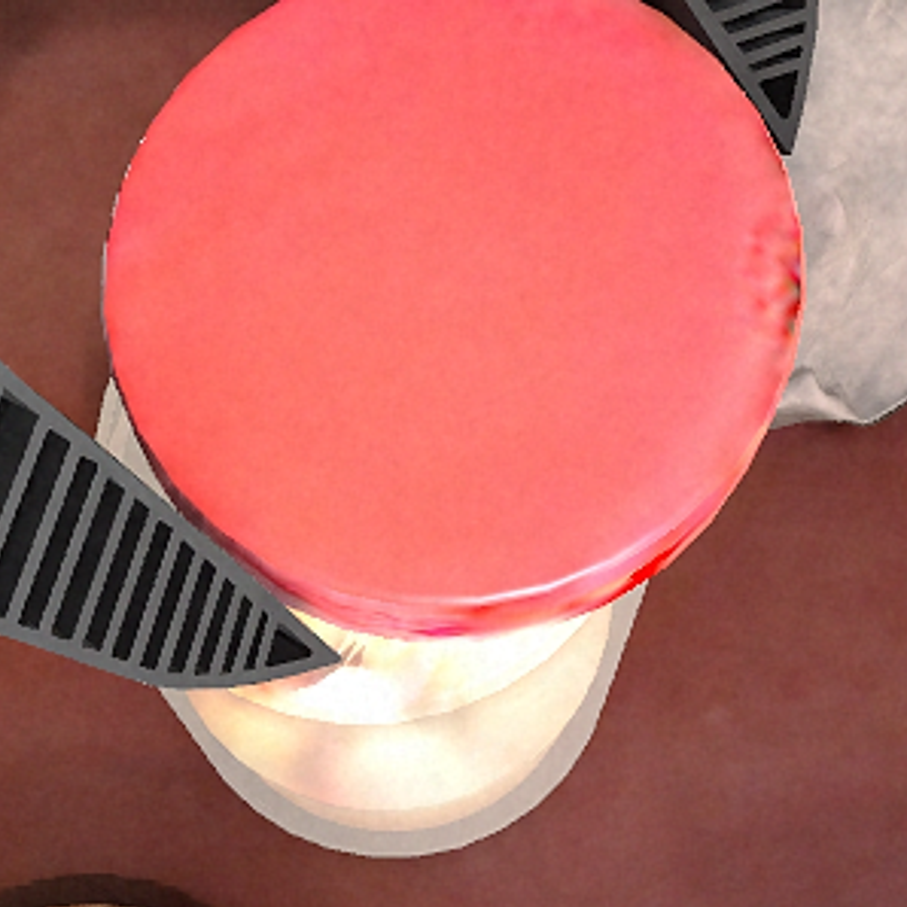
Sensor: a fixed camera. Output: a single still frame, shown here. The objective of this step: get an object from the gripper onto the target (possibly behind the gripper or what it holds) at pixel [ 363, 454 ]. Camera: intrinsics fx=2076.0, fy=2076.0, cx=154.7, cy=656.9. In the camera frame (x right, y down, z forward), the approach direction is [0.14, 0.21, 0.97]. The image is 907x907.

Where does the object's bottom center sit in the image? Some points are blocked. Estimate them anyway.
(444, 322)

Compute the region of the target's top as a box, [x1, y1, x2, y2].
[92, 197, 646, 726]

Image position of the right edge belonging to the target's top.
(645, 429)

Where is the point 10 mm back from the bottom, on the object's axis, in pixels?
(445, 289)

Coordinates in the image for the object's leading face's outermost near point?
(471, 643)

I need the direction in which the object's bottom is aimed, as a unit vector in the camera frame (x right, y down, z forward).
[0.13, 0.19, 0.97]

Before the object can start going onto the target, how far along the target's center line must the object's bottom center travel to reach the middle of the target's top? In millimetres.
16.0 mm

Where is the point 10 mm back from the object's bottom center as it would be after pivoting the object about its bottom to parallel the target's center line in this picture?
(444, 287)

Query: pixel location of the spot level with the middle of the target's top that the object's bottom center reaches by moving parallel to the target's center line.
(445, 372)

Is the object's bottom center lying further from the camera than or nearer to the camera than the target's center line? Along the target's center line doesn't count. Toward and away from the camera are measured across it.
further

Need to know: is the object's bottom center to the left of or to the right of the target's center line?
right
